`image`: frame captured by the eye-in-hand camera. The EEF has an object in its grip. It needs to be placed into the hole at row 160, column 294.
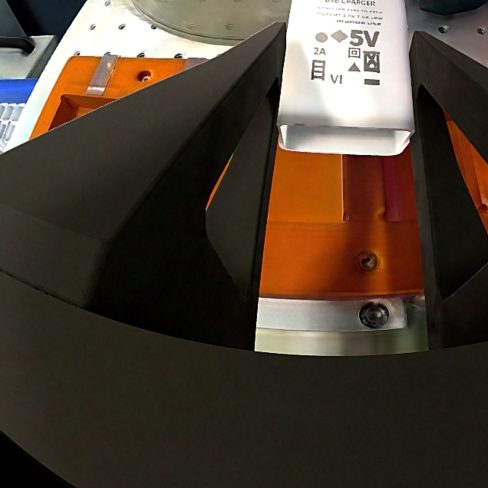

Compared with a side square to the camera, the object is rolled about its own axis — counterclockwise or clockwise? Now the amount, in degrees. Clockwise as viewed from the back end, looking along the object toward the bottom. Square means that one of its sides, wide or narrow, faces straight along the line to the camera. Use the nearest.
Counterclockwise, 7.1°

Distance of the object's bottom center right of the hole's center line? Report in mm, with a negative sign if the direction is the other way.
17.7

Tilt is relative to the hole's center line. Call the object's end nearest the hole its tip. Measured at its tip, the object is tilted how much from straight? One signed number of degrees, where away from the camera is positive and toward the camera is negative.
+12.1°

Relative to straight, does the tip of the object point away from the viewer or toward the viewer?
away

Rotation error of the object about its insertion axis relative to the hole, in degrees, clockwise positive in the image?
+1.6

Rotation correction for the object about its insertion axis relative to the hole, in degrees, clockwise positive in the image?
-1.6

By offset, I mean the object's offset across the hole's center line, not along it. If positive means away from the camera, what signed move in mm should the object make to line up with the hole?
-10.0 mm

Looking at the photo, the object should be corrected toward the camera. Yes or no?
Yes

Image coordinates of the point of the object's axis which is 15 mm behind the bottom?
[346, 58]

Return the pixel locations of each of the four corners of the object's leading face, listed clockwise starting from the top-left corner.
[297, 19], [391, 26], [396, 155], [282, 150]

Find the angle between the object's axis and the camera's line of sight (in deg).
26.7°

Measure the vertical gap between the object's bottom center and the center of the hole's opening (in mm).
32.4 mm

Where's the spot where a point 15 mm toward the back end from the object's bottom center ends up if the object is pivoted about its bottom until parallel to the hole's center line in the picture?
[343, 49]

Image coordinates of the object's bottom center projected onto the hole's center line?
[285, 112]

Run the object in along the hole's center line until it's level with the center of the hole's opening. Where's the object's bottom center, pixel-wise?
[339, 135]
